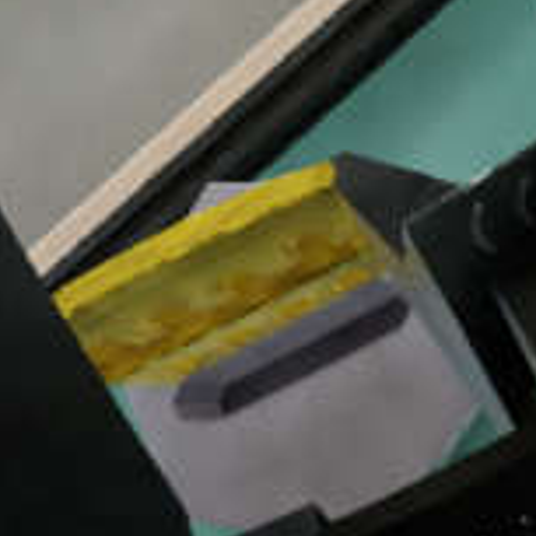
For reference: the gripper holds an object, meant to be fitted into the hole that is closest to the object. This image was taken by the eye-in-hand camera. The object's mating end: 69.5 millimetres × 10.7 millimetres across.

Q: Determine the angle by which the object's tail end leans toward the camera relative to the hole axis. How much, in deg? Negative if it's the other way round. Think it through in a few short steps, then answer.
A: If it were straight, the object would be seen about 17° from end-on
It's seen about 16° from end-on
Its tail end leans 17 - 16 = 1° toward the camera, so its leading end points away from the camera
Answer: 1
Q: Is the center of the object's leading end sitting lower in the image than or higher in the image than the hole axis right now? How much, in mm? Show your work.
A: Leading end at [280, 320], hole at [289, 355]
Gap along the axis ≈ 15.3 mm
Pushed straight in, it lands at [295, 326]
Its miss has a component of 30.2 px up in the image
Scale that way ≈ 3.63 px/mm
Offset = 30.2 / 3.63 = 8.3 mm
Answer: Higher, 8.3 mm
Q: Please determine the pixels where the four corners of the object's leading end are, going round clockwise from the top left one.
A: [164, 369], [392, 249], [401, 266], [171, 386]
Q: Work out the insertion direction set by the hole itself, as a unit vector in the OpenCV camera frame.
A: [0.41, 0.31, 0.86]
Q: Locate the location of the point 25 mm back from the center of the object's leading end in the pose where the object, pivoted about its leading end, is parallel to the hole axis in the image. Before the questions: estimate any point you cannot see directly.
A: [249, 310]
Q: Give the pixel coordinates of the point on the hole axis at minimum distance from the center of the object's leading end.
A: [273, 352]
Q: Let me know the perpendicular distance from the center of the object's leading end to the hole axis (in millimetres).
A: 8.3 mm
